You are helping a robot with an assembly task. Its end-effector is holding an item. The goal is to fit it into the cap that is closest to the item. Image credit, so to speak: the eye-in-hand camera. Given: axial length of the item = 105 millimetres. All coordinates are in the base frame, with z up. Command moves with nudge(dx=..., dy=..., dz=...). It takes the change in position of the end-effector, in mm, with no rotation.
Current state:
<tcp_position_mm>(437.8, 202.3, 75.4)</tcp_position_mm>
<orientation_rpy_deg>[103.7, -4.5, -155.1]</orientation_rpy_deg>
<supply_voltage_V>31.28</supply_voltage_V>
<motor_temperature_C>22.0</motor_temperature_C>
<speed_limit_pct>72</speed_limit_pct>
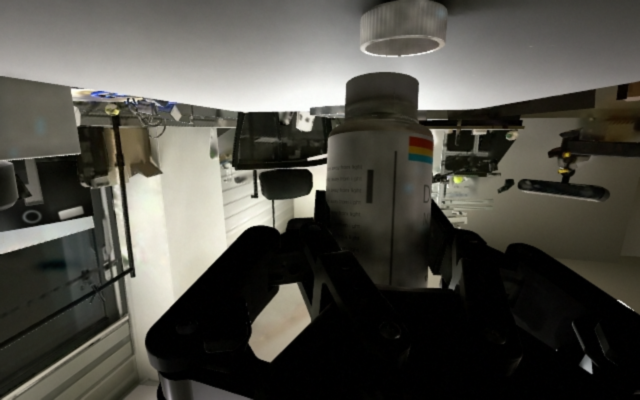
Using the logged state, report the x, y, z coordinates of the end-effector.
(437.8, 202.3, 75.4)
